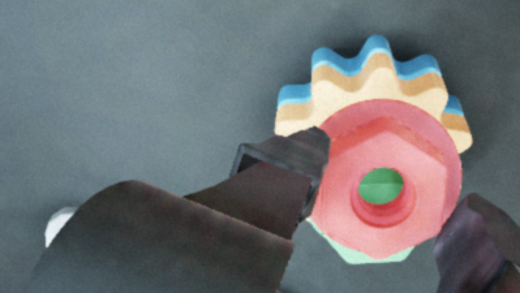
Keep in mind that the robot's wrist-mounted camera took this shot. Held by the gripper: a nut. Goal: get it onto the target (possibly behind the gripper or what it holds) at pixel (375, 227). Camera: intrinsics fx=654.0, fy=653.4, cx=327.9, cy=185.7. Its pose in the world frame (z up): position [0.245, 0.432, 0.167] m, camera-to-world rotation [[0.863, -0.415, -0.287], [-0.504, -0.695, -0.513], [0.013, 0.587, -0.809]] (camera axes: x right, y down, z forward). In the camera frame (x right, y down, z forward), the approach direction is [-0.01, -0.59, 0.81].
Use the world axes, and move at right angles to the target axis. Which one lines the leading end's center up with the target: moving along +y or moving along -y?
-y
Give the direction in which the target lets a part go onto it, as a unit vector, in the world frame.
[0.00, 0.00, -1.00]
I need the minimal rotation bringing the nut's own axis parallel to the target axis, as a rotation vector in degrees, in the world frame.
[15, -7, 0]
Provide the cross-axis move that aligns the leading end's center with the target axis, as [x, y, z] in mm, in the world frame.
[-9.1, -16.2, 0.0]
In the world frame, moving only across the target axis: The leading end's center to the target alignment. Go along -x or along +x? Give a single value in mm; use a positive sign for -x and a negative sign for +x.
9
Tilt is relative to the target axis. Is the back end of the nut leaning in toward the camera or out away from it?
toward
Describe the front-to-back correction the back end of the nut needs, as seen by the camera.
Leaning away from the camera
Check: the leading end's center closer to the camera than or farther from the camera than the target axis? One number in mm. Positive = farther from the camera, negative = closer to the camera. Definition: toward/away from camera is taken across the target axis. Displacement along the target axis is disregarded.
-18
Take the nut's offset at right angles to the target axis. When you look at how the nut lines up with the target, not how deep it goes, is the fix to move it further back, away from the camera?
Yes
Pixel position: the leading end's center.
(379, 177)
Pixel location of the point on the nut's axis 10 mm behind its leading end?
(382, 193)
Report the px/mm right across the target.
4.2
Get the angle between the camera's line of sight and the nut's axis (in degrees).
19 degrees
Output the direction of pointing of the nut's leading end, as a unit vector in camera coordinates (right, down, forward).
[0.02, -0.34, 0.94]
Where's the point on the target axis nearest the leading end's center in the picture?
(377, 243)
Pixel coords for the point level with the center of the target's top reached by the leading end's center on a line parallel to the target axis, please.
(377, 162)
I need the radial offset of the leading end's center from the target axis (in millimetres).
19 mm
